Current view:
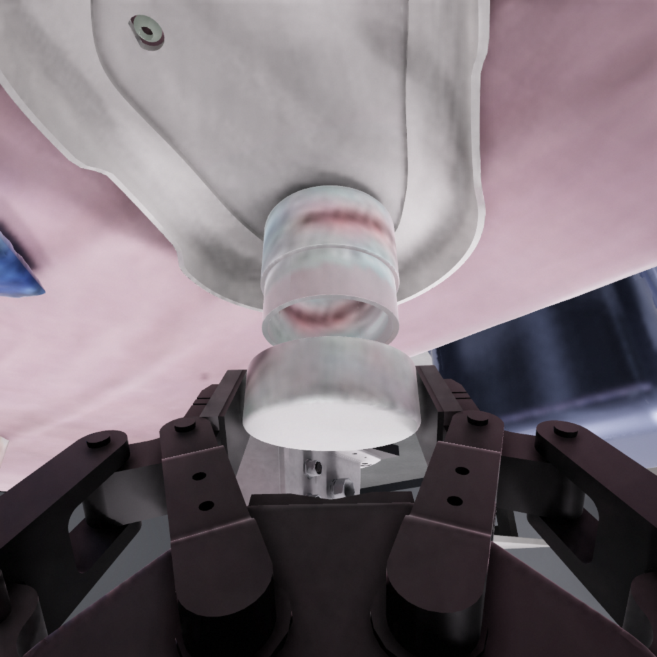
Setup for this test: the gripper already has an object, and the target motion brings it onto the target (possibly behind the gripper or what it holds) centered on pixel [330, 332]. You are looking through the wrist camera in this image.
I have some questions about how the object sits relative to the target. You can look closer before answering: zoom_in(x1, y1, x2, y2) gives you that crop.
zoom_in(210, 250, 470, 510)
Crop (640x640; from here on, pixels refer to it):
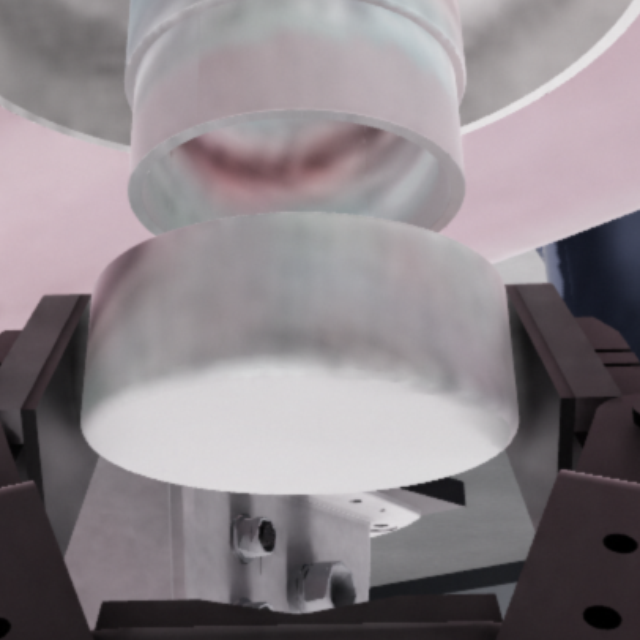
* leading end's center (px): (298,305)
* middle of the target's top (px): (296,202)
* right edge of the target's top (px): (466,199)
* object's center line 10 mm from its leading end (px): (299,376)
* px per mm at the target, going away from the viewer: 3.5
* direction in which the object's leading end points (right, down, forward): [0.00, -0.88, 0.48]
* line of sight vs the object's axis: 67°
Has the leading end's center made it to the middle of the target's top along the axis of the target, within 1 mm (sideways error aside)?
no
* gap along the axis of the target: 12.0 mm
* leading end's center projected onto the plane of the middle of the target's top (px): (297,227)
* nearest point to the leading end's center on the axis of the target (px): (297,283)
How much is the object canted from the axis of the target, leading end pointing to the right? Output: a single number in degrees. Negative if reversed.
0
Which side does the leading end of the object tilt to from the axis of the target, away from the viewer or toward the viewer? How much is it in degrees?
0°
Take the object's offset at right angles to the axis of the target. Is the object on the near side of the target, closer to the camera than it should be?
No
